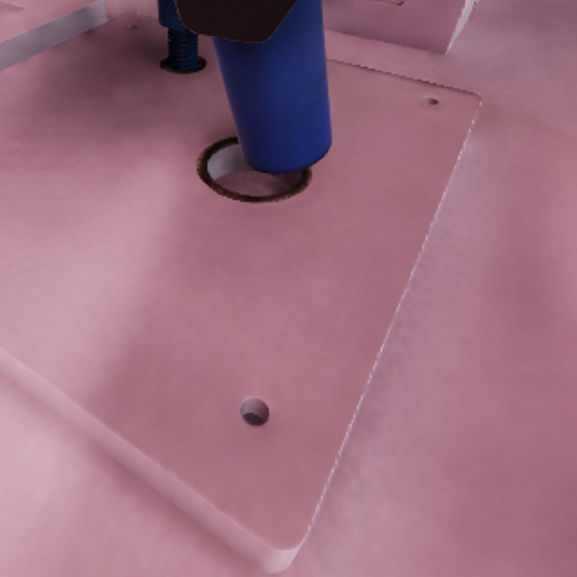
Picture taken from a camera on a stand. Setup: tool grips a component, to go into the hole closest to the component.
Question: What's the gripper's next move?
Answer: Tilt the component's upper end 14.5 deg to the right and 9.0 deg further from the camera, pivoting on its bottom. Move the component 5.2 mm to the left and 4.4 mm further from the camera. Then guide it straight in.
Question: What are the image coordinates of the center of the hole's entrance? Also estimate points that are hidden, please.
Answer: (254, 166)
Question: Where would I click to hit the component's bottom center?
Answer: (286, 144)
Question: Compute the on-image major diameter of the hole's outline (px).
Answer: 95 px
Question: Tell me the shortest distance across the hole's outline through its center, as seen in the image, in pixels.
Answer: 55 px
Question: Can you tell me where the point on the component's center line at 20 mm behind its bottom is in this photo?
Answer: (268, 42)
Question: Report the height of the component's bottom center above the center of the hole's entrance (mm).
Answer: 8.6 mm
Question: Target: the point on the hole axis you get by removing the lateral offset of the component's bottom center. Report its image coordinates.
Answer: (258, 128)
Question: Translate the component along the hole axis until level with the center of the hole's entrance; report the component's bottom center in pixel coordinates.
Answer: (279, 182)
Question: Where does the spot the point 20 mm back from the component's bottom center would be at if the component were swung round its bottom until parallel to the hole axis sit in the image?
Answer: (304, 31)
